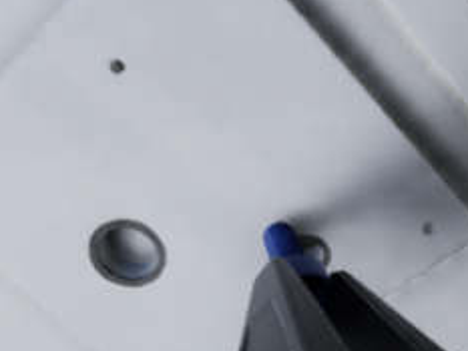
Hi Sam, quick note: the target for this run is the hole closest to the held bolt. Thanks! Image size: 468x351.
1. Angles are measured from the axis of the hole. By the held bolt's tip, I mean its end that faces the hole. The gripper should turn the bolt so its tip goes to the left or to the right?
So the tip goes to the right.
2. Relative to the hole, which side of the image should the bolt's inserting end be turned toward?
Right
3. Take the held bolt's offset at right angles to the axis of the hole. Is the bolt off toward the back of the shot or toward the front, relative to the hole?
Toward the front
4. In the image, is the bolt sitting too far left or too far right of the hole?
Left
